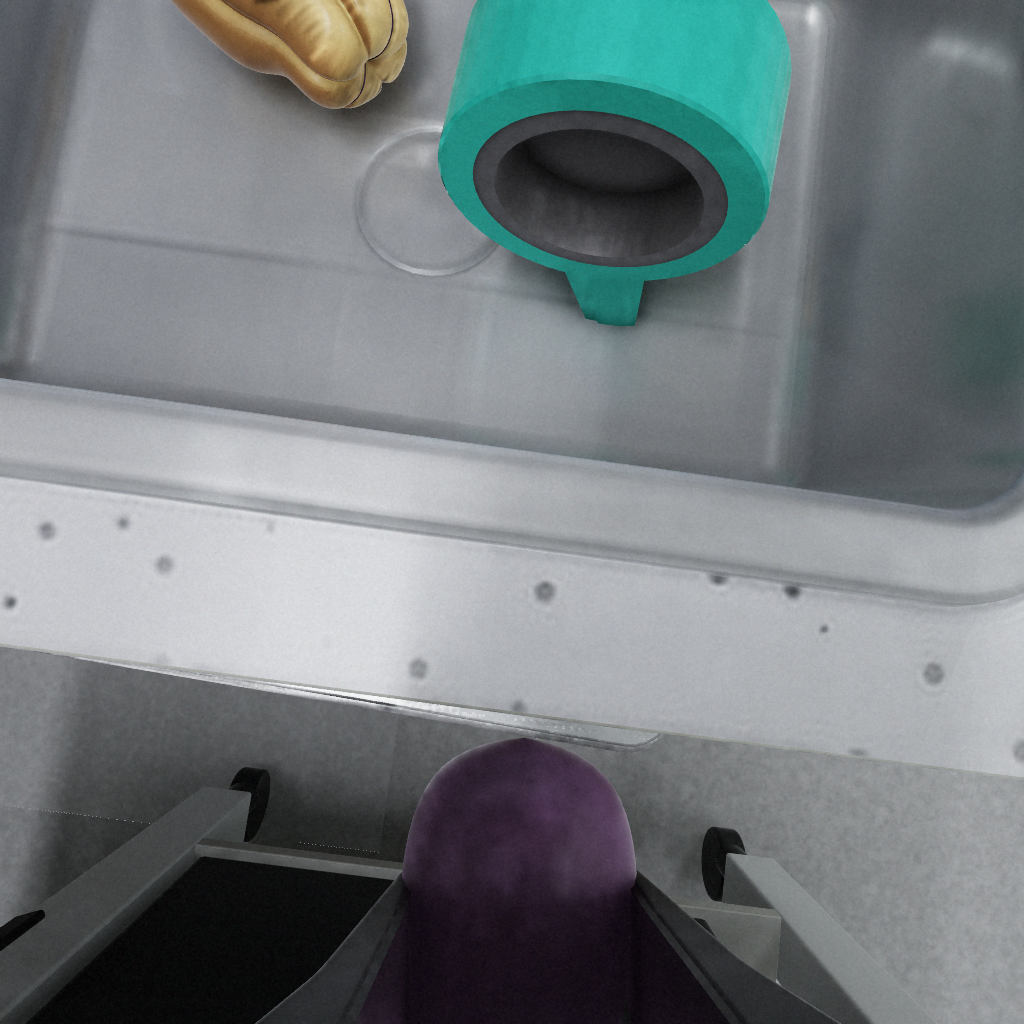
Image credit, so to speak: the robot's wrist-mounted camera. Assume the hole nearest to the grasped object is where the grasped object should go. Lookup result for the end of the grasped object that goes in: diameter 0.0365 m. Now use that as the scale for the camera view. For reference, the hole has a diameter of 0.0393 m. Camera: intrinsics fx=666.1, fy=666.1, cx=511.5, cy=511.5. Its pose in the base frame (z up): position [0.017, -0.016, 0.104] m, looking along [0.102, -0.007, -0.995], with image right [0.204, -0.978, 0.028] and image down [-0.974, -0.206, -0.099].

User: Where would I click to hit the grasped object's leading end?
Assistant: [524, 737]
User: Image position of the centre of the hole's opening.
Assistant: [596, 202]
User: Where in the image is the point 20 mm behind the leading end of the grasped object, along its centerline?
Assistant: [519, 863]
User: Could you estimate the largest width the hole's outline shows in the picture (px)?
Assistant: 212 px
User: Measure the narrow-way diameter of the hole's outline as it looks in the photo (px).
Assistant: 124 px
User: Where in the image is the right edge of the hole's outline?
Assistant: [701, 221]
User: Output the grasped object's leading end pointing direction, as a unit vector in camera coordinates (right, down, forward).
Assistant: [0.05, -0.99, 0.14]
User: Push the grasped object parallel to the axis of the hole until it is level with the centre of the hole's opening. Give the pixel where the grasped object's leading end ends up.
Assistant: [632, 201]
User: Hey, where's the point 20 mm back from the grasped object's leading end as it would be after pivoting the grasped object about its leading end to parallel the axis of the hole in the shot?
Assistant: [500, 859]
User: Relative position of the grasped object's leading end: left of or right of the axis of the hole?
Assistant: Right
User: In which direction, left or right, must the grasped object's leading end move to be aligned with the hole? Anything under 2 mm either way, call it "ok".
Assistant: Left
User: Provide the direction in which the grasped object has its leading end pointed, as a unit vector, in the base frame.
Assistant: [0.99, 0.16, -0.05]
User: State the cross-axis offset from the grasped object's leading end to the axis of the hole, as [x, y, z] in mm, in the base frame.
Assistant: [0.0, 6.3, -2.7]
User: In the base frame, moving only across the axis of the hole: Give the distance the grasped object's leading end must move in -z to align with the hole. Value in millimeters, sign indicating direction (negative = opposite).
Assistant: 2.7
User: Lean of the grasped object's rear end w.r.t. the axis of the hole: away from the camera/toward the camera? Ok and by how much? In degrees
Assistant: Toward, 2 degrees
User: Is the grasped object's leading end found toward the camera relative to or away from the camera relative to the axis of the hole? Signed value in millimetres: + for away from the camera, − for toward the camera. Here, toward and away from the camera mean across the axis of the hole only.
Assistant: -2.3
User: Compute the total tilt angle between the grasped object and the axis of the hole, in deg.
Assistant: 9 degrees
